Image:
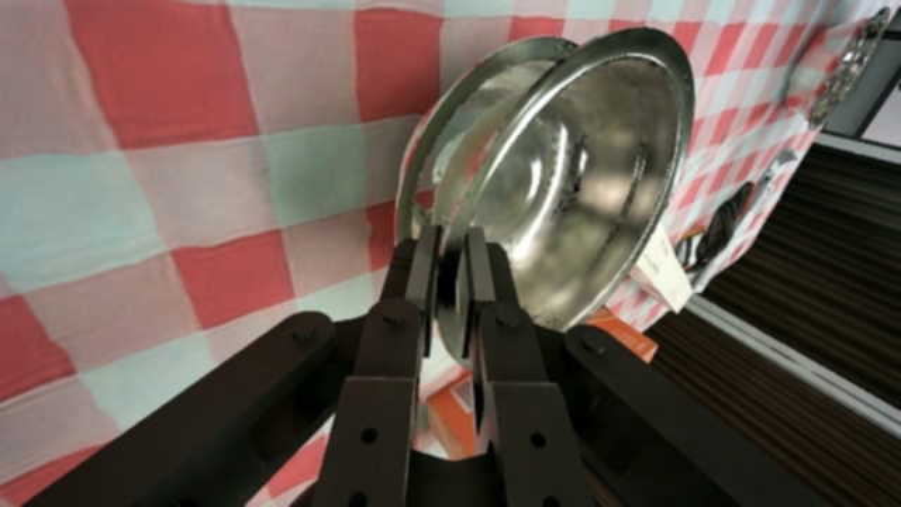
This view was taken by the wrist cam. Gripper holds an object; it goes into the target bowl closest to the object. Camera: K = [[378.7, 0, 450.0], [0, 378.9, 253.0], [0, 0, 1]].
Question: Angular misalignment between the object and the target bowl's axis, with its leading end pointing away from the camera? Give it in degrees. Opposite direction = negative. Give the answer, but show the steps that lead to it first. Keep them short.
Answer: Leading end at (503, 189)
30 mm back along its center line: (554, 217)
If it were straight, that would be at (554, 217)
The difference has a component of 0.3 px closer to the camera
At about 1.28 px/mm, that's 0.3 / 1.28 = 0.2 mm
Its tail end leans asin(0.2 / 30) = 0° that way
=> 0
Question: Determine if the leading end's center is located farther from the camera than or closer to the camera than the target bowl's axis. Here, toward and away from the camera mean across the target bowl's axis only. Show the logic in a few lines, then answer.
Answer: Leading end at (503, 189), target bowl at (516, 197)
Gap along the axis ≈ 1.6 mm
Pushed straight in, it lands at (501, 187)
Its miss has a component of 18.1 px closer to the camera
Scale that way ≈ 1.31 px/mm
Offset = 18.1 / 1.31 = 13.8 mm
=> closer
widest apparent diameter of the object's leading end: 164 px
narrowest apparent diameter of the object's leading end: 103 px
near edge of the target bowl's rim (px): (430, 149)
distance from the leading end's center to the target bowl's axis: 13.8 mm
